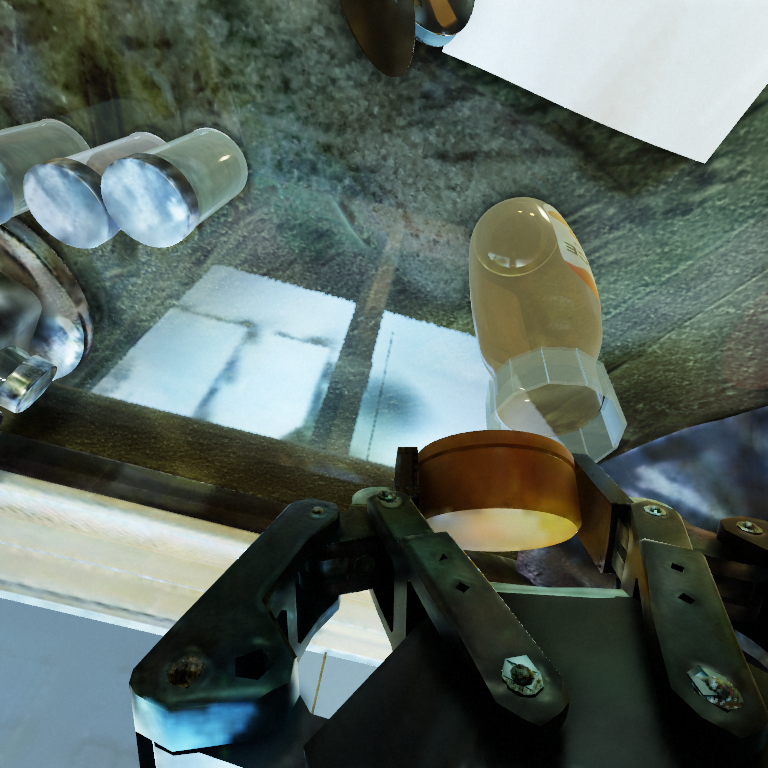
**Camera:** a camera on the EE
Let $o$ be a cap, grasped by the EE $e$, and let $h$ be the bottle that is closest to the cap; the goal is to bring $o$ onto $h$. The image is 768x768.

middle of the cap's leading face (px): [490, 464]
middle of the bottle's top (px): [554, 431]
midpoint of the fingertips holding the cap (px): [486, 470]
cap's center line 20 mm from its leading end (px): [494, 521]
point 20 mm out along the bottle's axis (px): [563, 474]
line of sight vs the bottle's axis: 46°
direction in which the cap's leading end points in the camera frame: [0.06, -0.83, 0.55]
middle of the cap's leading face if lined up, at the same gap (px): [561, 463]
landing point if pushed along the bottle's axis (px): [488, 433]

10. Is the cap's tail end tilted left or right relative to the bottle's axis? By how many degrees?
left, 1°

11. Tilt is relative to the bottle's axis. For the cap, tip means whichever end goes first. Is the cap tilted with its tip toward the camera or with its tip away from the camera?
It's tilted 17° with its tip toward the camera.

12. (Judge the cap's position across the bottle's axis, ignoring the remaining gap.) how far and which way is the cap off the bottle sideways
23.2 mm left

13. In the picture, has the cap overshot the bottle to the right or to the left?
It has overshot to the left.
